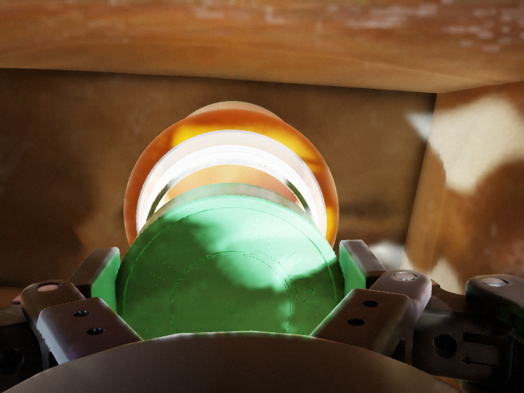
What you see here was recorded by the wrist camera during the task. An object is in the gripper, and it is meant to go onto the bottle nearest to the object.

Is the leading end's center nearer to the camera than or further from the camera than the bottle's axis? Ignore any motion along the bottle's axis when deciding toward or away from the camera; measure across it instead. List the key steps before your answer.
Leading end at (230, 283), bottle at (231, 246)
Gap along the axis ≈ 10.8 mm
Pushed straight on, it lands at (230, 273)
Its miss has a component of 27.2 px further from the camera
Scale that way ≈ 2.77 px/mm
Offset = 27.2 / 2.77 = 9.8 mm
Answer: further
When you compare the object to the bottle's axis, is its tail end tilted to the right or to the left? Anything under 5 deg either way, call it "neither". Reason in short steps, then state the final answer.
Leading end at (230, 283)
10 mm back along its center line: (230, 296)
If it were straight, that would be at (230, 294)
The difference has a component of 0.8 px to the right
At about 3.2 px/mm, that's 0.8 / 3.2 = 0.2 mm
Its tail end leans asin(0.2 / 10) = 1° that way, so its leading end points to the left
Answer: neither
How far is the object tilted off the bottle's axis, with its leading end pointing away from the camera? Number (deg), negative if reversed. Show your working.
If it were straight, the object would be seen about 20° from end-on
It's seen about 23° from end-on
Its tail end leans 23 - 20 = 3° further from the camera, so its leading end points nearer to the camera
Answer: -3
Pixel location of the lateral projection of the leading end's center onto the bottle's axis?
(230, 255)
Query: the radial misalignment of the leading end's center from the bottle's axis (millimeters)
9.8
